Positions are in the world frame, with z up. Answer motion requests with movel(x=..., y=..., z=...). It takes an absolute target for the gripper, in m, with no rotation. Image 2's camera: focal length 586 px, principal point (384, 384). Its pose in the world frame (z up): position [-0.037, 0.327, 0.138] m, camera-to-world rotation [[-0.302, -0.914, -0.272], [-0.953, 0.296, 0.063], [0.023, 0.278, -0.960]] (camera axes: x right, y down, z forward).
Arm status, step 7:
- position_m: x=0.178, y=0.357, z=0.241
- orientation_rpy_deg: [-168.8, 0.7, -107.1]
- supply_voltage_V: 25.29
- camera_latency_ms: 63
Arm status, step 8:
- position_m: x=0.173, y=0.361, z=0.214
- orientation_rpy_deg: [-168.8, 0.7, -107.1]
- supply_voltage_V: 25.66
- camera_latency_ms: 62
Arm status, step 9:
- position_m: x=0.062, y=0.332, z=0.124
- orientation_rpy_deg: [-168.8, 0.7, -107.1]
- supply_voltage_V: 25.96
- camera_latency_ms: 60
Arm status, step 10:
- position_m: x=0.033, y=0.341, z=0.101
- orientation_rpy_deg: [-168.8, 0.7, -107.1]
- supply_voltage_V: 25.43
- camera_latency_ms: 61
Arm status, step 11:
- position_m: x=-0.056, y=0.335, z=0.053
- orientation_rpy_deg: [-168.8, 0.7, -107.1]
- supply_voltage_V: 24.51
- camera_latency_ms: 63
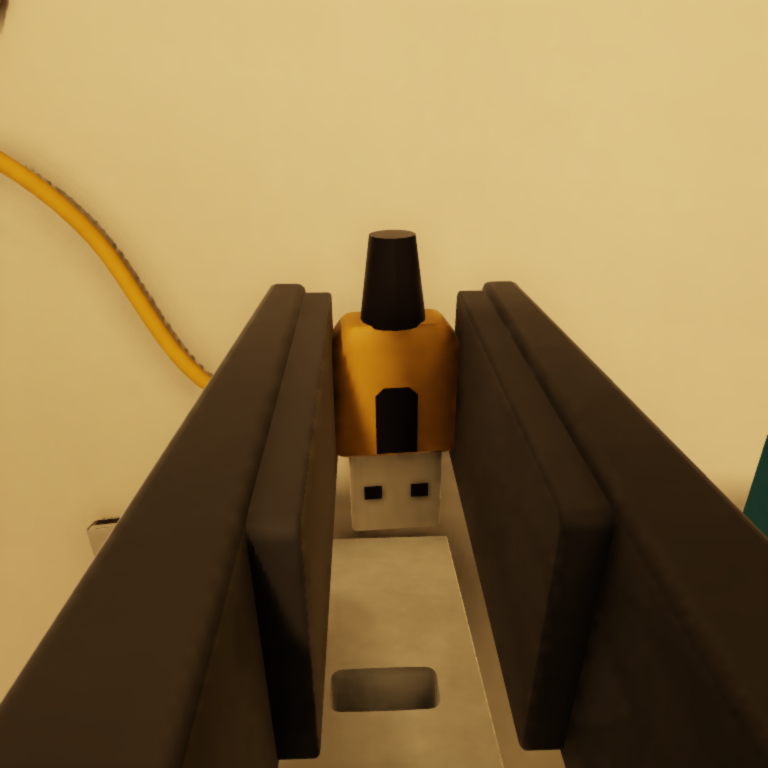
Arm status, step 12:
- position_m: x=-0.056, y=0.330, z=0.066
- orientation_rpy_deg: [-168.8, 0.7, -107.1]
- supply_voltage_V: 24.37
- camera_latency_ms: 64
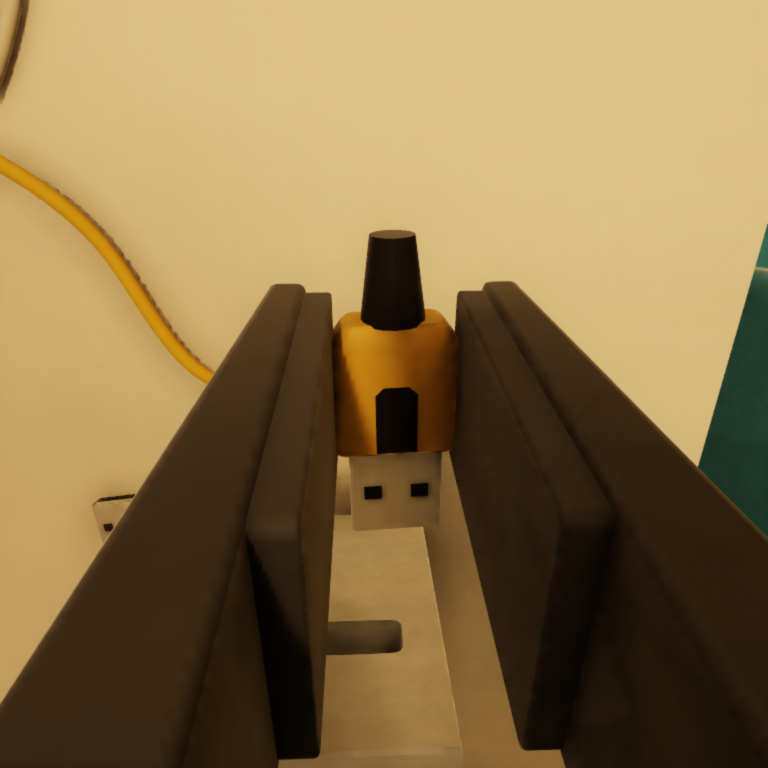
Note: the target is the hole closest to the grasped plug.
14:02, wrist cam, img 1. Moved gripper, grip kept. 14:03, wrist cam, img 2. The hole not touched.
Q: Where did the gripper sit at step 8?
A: x=0.173, y=0.361, z=0.214

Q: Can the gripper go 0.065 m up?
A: movel(x=-0.056, y=0.330, z=0.131)
